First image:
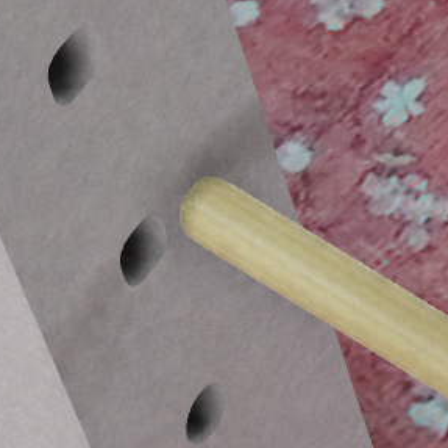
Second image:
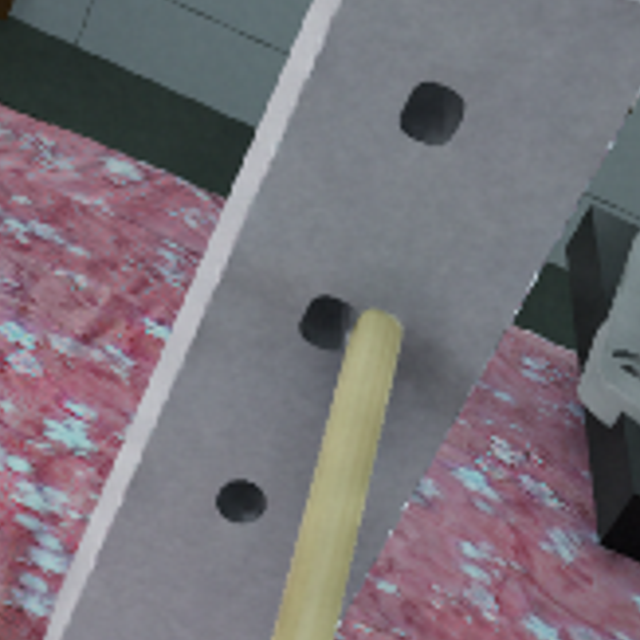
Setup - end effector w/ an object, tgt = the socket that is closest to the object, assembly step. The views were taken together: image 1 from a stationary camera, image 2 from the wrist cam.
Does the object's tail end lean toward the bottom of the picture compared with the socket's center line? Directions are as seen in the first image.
yes
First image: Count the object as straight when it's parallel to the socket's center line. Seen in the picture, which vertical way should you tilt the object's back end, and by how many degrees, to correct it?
Up, 7°
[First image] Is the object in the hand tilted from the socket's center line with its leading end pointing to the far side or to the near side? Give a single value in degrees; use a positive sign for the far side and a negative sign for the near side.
-14
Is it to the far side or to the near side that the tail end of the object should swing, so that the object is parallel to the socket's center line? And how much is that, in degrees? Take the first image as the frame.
near side, 14 deg
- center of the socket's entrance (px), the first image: [143, 249]
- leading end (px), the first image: [188, 197]
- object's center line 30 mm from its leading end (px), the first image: [415, 337]
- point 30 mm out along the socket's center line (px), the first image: [364, 349]
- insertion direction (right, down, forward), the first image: [-0.78, -0.31, 0.54]
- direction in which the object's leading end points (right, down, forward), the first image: [-0.81, -0.48, 0.33]
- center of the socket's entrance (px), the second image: [329, 323]
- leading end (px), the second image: [379, 322]
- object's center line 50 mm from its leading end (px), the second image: [318, 573]
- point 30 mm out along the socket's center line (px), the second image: [316, 418]
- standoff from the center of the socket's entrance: 3.2 mm
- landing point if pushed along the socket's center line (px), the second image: [379, 313]
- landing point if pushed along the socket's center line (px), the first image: [165, 187]
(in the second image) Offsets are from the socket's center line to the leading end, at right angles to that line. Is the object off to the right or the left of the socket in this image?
The right
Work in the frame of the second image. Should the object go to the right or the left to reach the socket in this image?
The left
